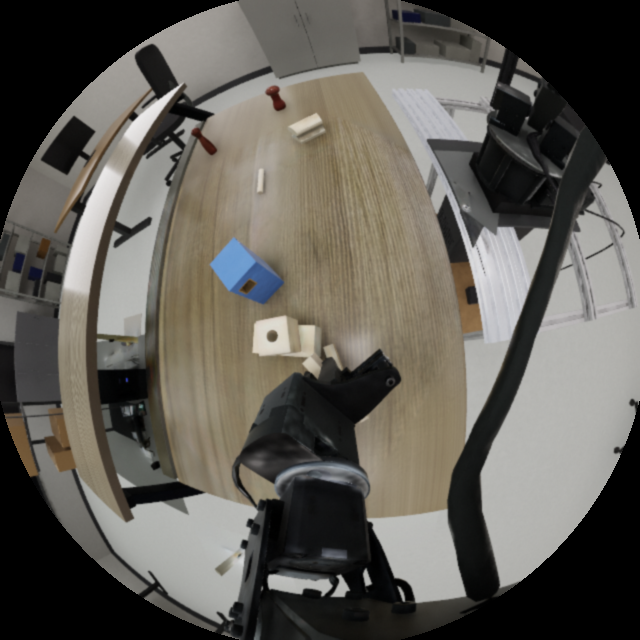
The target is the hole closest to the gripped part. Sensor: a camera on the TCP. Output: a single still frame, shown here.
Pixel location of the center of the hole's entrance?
(248, 286)
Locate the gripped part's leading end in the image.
(308, 357)
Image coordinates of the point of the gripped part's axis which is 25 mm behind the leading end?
(329, 380)
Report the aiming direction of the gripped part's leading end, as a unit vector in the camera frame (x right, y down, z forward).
[-0.67, -0.74, 0.04]
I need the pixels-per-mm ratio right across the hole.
1.1
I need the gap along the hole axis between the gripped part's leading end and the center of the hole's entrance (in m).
0.0886
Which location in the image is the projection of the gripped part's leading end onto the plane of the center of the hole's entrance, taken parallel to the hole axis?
(245, 283)
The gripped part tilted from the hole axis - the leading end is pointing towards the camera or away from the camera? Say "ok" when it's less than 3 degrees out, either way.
towards
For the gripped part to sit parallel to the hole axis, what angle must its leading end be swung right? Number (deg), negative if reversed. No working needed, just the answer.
1
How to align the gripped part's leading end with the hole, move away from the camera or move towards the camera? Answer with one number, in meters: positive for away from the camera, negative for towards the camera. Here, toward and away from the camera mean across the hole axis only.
0.0071
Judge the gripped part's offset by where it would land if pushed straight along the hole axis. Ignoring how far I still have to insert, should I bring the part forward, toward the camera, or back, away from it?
I should bring it back.
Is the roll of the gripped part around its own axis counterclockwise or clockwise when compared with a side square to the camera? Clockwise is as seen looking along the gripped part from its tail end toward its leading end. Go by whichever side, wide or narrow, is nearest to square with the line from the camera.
counterclockwise
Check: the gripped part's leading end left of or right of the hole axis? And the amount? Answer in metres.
0.0003 m left
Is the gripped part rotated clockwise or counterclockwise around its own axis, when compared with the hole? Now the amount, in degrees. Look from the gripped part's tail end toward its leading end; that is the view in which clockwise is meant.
Unclear from this view: probably between 2 degrees counterclockwise and 39 degrees counterclockwise. I'd look again from closer, or from another side.
